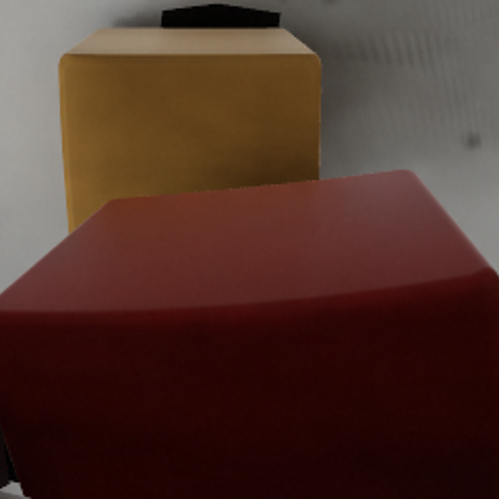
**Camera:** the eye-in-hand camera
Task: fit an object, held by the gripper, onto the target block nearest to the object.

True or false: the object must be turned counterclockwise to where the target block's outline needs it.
False
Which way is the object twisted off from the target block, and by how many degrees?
Counterclockwise, 7°
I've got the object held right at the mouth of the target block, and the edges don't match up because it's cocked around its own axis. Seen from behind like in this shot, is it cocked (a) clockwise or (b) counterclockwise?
b
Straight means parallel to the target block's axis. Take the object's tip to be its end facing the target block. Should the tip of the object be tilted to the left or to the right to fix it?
The tip should be tilted to the left.
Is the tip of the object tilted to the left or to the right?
The tip is tilted to the right.
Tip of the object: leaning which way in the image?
Right
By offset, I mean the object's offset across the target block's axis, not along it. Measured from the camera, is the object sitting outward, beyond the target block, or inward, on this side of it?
Outward
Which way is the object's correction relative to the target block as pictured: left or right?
Left
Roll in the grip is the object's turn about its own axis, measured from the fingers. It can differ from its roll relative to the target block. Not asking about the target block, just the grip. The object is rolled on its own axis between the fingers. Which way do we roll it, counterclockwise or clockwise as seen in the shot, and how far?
Clockwise, 10°
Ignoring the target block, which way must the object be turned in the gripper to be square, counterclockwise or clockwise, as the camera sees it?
It must be turned clockwise in the gripper.
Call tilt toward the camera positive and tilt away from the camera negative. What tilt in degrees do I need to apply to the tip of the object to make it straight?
+7°
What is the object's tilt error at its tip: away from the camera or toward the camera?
The tip is off by 7° away from the camera.
